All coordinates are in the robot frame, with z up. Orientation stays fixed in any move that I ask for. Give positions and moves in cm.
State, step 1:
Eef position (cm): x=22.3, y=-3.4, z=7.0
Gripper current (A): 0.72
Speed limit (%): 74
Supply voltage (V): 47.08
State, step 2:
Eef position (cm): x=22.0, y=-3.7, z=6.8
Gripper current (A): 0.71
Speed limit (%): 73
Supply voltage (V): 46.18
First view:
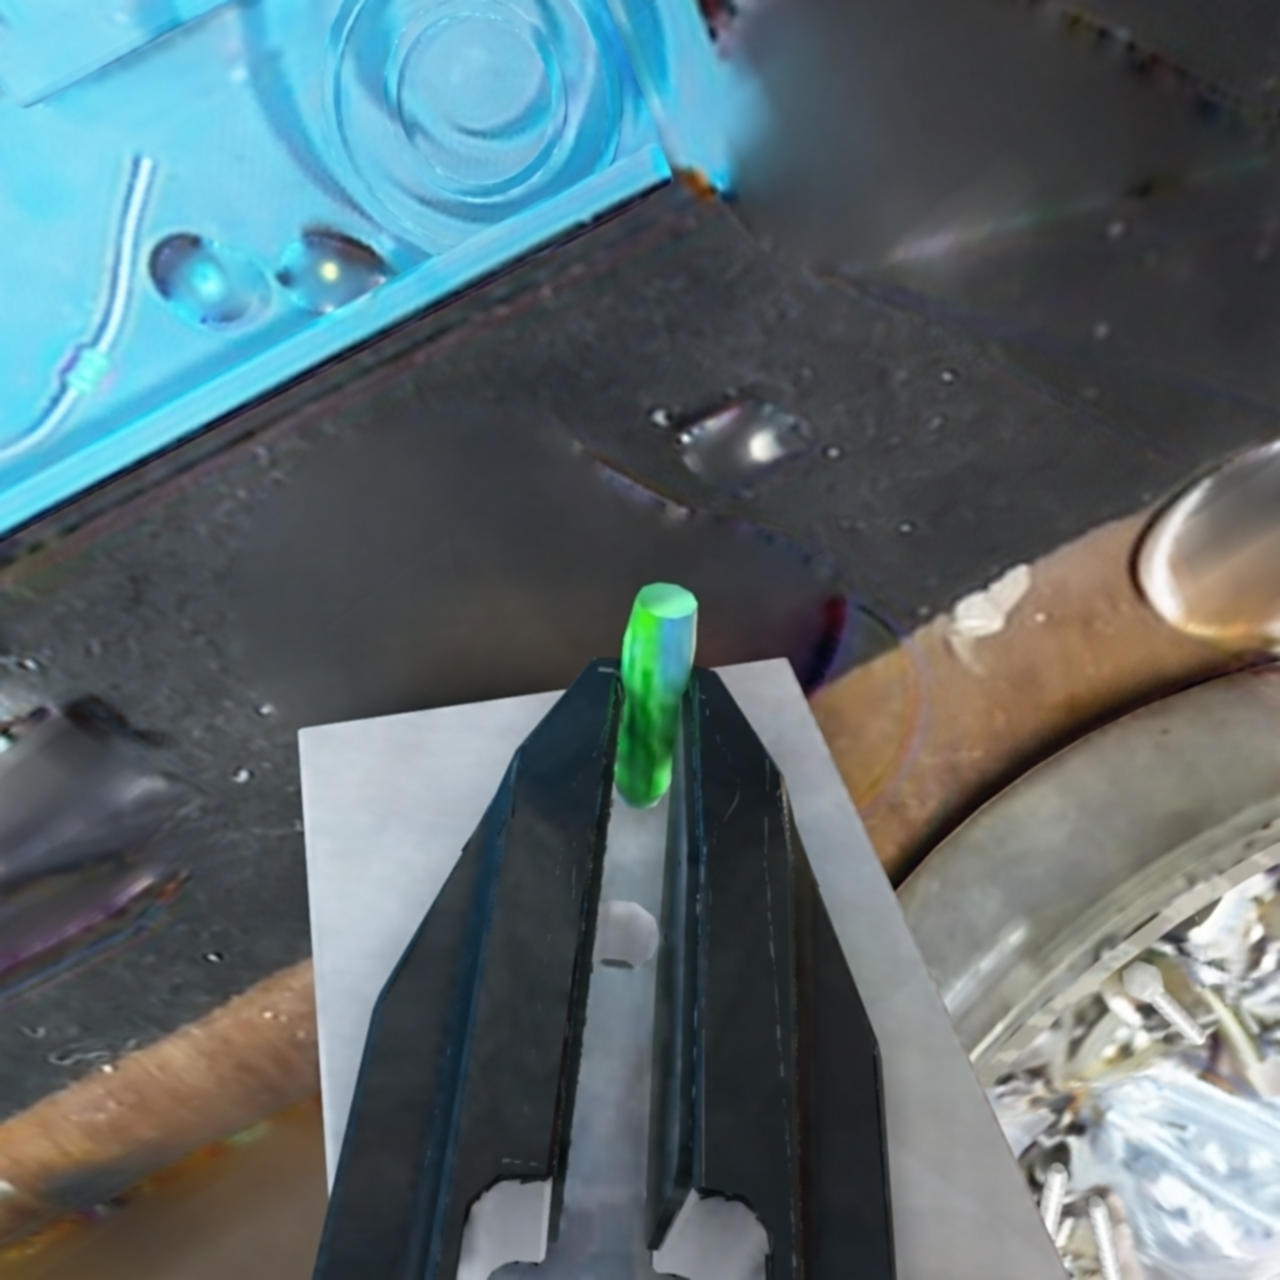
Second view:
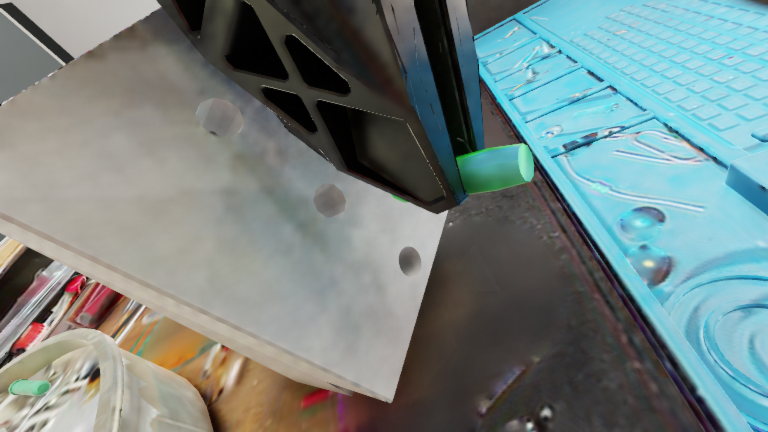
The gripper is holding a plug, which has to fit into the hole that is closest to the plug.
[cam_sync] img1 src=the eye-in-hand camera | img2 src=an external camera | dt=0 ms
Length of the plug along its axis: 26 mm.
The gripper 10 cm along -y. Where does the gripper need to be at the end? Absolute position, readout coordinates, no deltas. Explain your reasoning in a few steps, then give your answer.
Now at x=22.0, y=-3.7, z=6.8
Move by x=0.0, y=-10.0, z=0.0
x: 22.0 + 0.0 = 22.0
y: -3.7 - 10.0 = -13.7
z: 6.8 + 0.0 = 6.8
Answer: x=22.0, y=-13.7, z=6.8
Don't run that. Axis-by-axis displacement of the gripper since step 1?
x=-0.3, y=-0.3, z=-0.2
